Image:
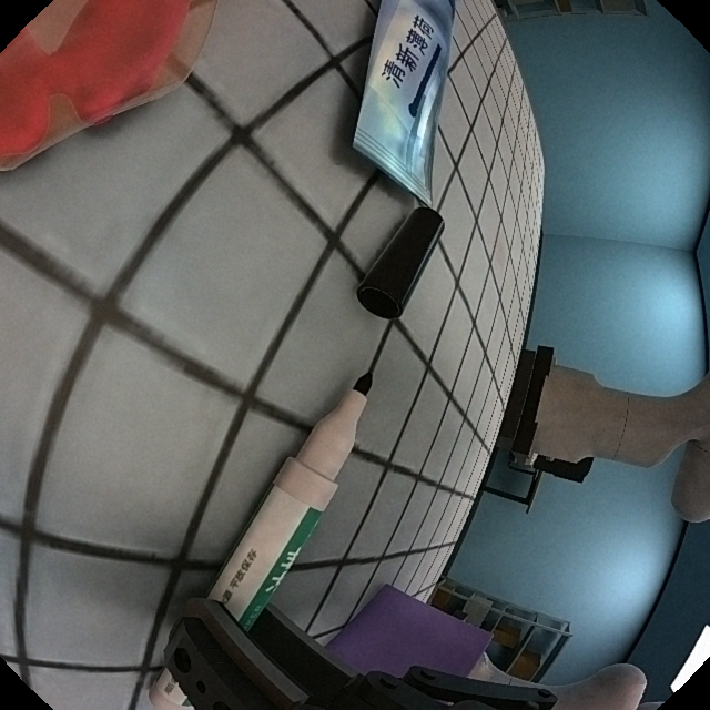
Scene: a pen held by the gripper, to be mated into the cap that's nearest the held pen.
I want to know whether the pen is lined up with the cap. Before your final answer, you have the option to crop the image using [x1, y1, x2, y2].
[300, 230, 540, 470]
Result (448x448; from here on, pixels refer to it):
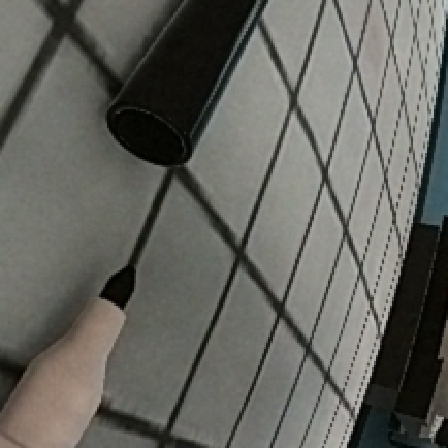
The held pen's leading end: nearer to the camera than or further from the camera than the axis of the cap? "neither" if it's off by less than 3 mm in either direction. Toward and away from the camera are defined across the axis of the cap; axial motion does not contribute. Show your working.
Leading end at [131, 267], cap at [147, 137]
Gap along the axis ≈ 17.6 mm
Pushed straight in, it lands at [179, 179]
Its miss has a component of 20.6 px further from the camera
Scale that way ≈ 3.15 px/mm
Offset = 20.6 / 3.15 = 6.5 mm
Final answer: Further
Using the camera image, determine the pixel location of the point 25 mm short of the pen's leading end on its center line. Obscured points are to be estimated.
[49, 410]
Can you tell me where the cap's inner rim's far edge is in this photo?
[139, 154]
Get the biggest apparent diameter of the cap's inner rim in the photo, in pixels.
77 px
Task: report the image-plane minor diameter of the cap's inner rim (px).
40 px
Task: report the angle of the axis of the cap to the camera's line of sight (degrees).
59°
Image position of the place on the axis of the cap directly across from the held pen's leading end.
[93, 228]
